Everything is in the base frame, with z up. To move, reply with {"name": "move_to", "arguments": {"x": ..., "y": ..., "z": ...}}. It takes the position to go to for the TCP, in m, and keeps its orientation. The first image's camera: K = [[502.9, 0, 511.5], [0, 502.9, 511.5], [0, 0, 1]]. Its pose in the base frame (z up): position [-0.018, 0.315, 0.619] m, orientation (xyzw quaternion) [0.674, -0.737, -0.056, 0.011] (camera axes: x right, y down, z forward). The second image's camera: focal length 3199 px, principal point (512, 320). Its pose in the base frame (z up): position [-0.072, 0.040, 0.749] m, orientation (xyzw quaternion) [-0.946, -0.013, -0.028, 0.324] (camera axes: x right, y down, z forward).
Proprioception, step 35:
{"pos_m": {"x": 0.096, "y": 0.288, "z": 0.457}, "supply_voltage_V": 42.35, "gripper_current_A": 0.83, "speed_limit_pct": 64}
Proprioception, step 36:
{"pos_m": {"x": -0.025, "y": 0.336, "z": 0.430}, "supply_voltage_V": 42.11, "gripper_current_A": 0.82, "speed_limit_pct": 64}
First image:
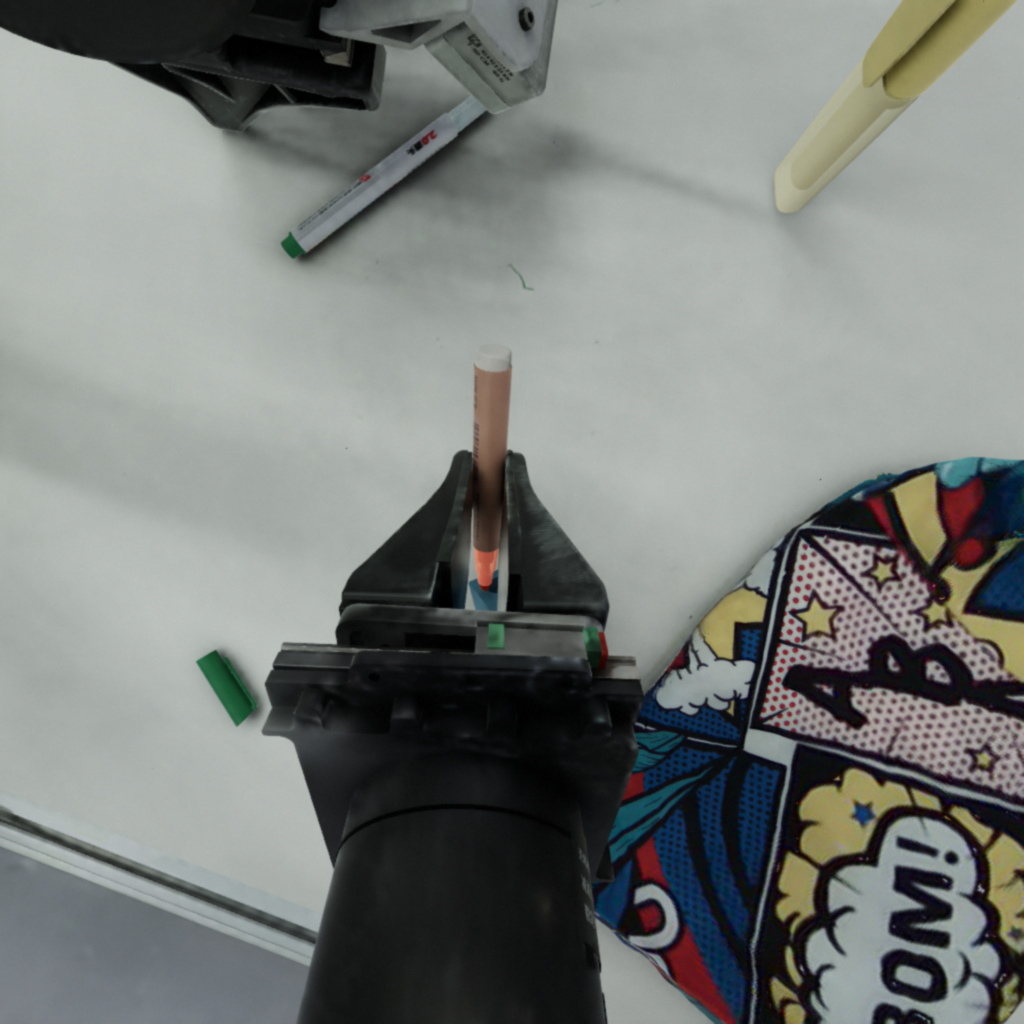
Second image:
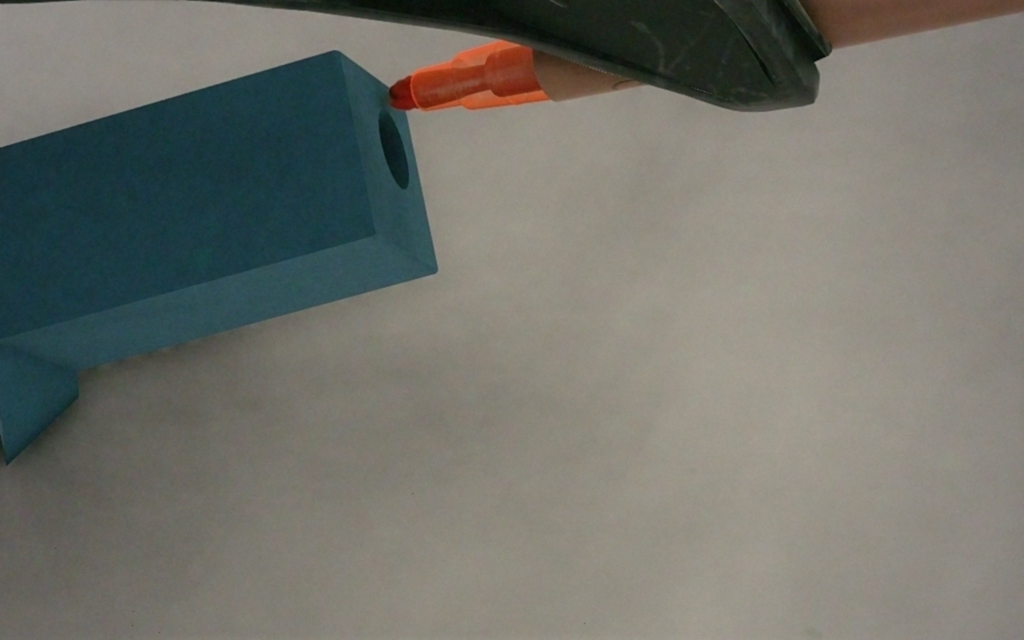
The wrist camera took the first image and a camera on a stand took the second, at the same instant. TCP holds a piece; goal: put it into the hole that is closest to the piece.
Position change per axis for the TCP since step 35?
{"x": -0.121, "y": 0.048, "z": -0.027}
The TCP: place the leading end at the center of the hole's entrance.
{"name": "move_to", "arguments": {"x": -0.024, "y": 0.330, "z": 0.426}}
